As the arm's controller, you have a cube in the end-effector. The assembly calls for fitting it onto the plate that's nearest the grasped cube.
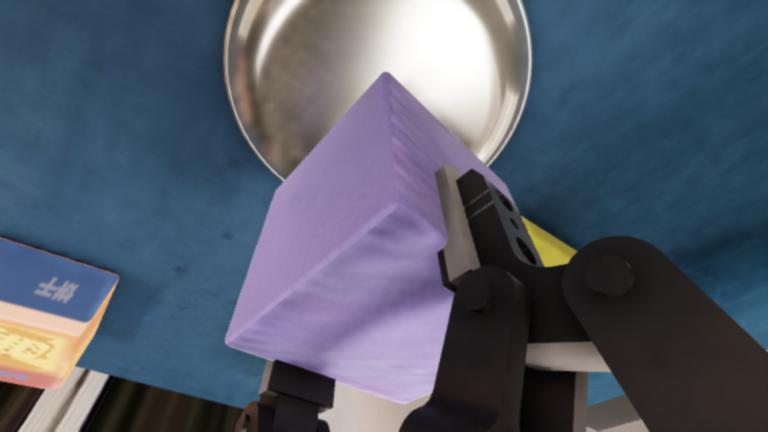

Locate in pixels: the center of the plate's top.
(381, 114)
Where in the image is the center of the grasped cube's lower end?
(390, 187)
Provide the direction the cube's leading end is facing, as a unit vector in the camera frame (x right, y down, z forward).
[-0.03, -0.67, 0.74]
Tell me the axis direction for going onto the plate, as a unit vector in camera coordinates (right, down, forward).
[-0.04, -0.66, 0.75]
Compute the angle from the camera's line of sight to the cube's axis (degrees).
37
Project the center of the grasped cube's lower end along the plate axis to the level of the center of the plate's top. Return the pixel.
(388, 156)
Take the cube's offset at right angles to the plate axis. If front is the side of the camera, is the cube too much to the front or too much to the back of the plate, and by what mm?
Too much to the back, 21.9 mm.
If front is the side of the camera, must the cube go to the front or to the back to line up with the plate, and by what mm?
To the front, 21.9 mm.
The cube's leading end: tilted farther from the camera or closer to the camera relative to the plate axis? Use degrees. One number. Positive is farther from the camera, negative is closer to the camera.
0
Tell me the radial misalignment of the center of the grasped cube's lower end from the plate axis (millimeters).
22.0
